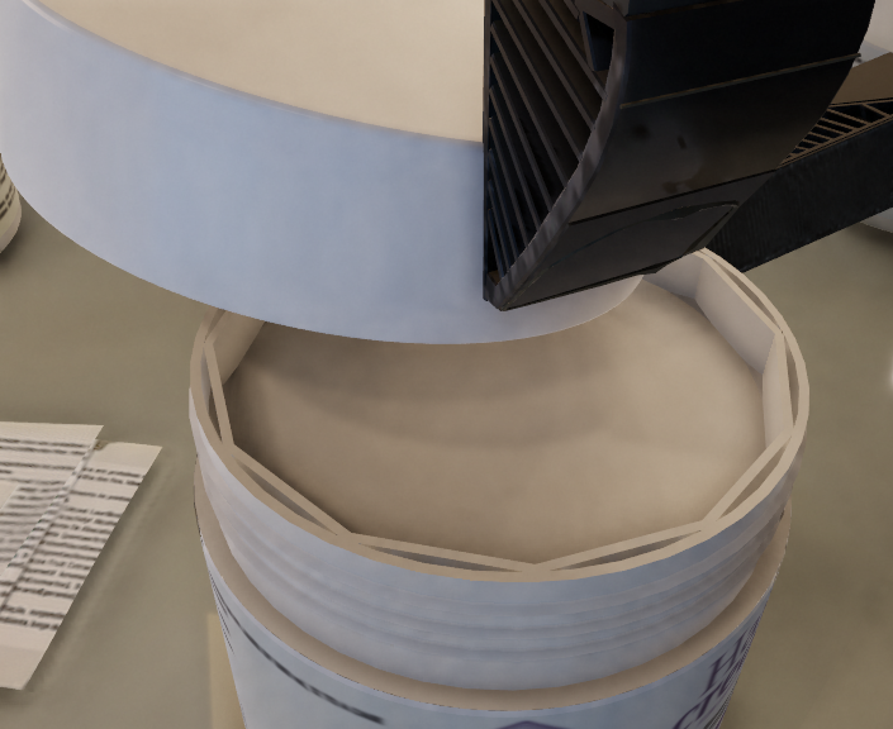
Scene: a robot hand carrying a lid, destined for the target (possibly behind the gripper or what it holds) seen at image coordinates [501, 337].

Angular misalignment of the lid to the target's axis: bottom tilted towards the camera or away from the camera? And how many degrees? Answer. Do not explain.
towards, 5 degrees
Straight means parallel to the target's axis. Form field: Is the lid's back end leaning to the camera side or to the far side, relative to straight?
The back end leans 5° to the far side.
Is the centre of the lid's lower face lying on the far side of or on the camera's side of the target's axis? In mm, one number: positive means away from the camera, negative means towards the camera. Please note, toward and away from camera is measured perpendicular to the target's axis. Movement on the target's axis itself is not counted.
22.6
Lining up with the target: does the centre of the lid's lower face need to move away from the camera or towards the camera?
towards
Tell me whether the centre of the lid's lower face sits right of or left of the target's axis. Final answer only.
left
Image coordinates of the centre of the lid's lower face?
(349, 166)
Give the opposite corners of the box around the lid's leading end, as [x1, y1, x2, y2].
[2, 52, 646, 343]
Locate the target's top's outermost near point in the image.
(527, 584)
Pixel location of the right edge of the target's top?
(796, 337)
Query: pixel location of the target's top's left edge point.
(193, 337)
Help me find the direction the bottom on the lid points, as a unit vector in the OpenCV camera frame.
[-0.24, 0.81, 0.54]
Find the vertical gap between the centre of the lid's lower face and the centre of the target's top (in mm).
17.5 mm
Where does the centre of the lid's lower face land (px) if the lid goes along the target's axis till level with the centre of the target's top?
(355, 258)
